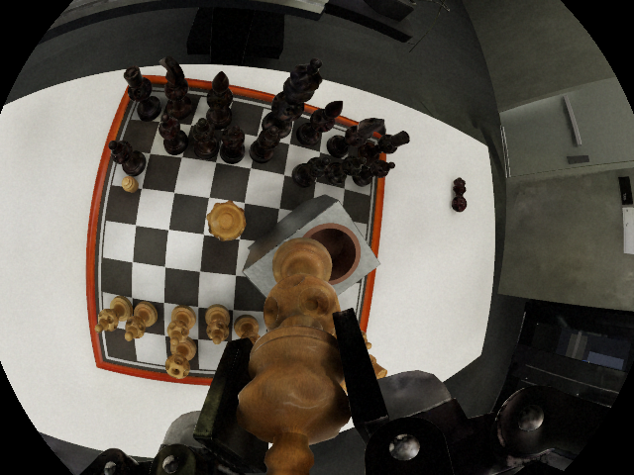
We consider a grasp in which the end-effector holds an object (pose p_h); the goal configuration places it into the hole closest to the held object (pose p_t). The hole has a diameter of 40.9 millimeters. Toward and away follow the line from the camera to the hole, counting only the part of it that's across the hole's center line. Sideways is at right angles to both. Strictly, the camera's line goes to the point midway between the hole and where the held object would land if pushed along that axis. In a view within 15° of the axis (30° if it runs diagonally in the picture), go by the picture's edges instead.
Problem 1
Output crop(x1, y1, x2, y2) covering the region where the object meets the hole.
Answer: crop(140, 150, 430, 440)
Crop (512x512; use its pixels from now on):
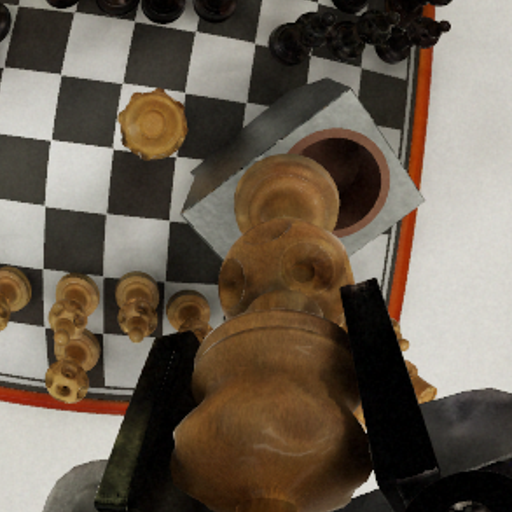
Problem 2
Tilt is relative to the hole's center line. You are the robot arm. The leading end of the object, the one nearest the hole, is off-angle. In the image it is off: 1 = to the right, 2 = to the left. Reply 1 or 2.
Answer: 1
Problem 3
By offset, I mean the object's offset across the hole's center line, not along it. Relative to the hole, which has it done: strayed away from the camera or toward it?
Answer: toward
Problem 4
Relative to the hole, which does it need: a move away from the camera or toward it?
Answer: away
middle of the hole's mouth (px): [334, 185]
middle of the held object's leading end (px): [286, 202]
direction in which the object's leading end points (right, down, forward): [-0.07, -0.26, 0.96]
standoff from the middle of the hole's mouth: 27 mm
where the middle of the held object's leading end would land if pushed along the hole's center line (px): [280, 178]
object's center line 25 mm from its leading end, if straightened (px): [294, 233]
